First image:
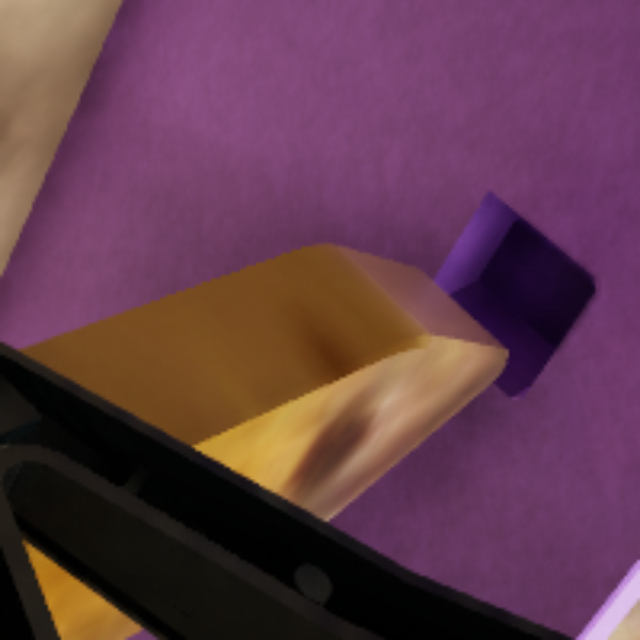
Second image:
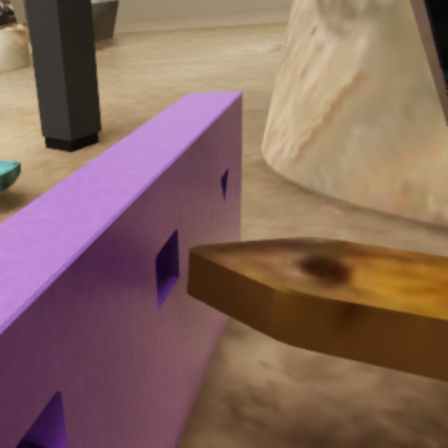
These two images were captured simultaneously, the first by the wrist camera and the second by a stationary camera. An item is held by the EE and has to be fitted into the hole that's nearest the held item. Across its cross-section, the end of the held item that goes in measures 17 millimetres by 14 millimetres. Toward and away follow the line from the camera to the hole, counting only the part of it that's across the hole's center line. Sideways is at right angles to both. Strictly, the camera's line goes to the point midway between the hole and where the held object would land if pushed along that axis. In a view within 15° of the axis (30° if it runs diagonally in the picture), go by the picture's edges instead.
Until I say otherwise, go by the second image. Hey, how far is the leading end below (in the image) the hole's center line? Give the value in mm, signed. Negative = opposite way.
-0.4

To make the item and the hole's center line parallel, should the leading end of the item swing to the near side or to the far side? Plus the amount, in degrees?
far side, 5°

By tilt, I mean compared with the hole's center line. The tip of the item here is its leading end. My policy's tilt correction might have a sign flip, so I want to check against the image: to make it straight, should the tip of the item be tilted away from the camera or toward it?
The tip should be tilted away from the camera.

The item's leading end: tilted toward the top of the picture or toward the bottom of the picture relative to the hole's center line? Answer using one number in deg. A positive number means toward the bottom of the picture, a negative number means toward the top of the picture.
-1

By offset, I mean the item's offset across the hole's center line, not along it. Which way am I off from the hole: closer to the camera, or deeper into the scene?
Deeper into the scene.

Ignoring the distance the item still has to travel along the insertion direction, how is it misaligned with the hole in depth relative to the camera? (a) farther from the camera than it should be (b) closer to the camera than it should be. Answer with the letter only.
a
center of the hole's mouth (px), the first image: (503,297)
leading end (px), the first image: (466,318)
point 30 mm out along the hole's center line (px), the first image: (348,378)
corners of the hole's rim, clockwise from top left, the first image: (488,189), (601,283), (518,405), (414,311)
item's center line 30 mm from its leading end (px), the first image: (281,403)
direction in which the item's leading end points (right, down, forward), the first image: [0.73, -0.13, 0.67]
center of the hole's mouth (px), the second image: (168,267)
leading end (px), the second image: (188,269)
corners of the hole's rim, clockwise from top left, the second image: (177,226), (179,276), (157,311), (155,257)
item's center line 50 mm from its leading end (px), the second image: (421,310)
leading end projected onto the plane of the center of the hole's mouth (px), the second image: (171,266)
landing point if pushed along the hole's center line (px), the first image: (486,307)
